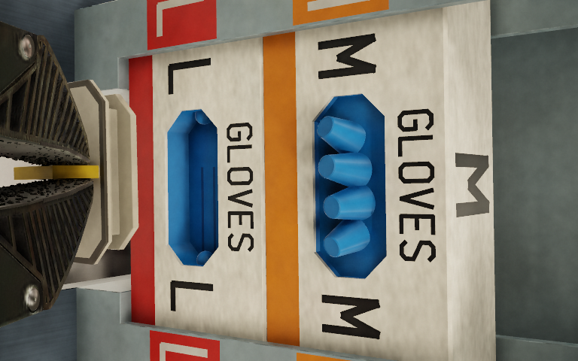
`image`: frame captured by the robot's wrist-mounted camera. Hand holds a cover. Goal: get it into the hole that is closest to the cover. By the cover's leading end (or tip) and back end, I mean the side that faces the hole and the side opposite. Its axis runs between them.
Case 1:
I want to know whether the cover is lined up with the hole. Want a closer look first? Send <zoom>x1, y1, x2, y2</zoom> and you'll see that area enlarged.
<zoom>20, 30, 310, 320</zoom>
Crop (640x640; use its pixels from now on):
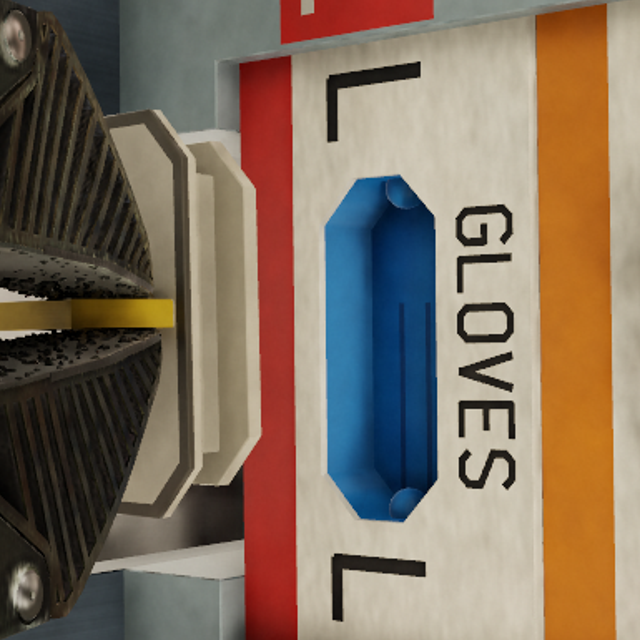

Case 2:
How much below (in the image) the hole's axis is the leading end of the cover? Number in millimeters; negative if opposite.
-5

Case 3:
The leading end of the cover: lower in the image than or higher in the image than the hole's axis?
Higher

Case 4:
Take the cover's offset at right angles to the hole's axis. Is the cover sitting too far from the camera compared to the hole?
Yes

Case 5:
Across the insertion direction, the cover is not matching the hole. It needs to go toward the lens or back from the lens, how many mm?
Toward the lens, 2 mm.

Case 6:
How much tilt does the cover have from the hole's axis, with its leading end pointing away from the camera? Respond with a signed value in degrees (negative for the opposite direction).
-3

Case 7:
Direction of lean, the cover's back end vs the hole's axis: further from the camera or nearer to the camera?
Further

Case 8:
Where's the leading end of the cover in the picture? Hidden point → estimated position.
[203, 314]

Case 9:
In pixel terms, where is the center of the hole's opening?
[376, 347]

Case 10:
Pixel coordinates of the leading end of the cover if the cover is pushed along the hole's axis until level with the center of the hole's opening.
[368, 315]

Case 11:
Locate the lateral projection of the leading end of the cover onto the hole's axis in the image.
[212, 350]

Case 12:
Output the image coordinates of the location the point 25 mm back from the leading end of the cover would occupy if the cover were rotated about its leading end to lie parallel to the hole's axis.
[59, 312]
